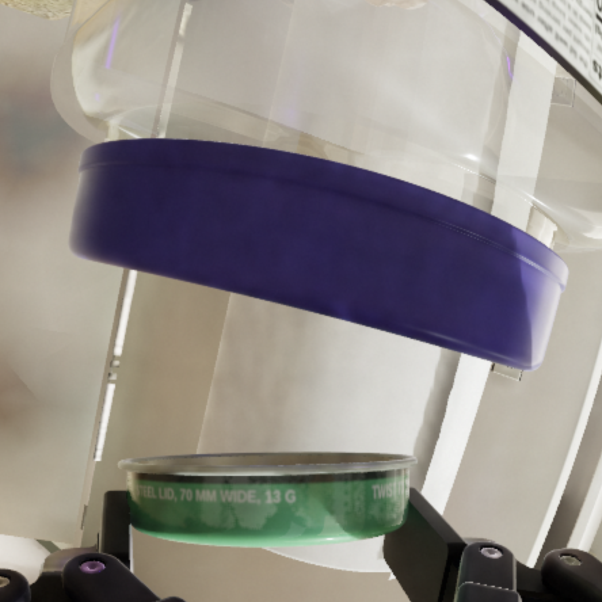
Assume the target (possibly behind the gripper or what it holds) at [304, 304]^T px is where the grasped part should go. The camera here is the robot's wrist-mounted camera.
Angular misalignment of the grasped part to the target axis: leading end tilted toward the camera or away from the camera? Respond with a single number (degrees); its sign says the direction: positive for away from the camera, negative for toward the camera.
13

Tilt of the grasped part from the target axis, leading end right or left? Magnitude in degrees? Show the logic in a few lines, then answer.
Leading end at x=267, y=457
10 mm back along its center line: x=267, y=497
If it were straight, that would be at x=257, y=494
The difference has a component of 10.7 px right
At about 3.94 px/mm, that's 10.7 / 3.94 = 2.7 mm
Its rear end leans asin(2.7 / 10) = 16° that way, so its leading end points left
Final answer: 16° left
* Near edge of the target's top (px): x=302, y=310
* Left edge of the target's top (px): x=83, y=256
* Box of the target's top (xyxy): [70, 255, 534, 373]
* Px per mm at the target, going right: 4.2
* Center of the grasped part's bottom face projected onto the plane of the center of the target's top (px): x=305, y=305
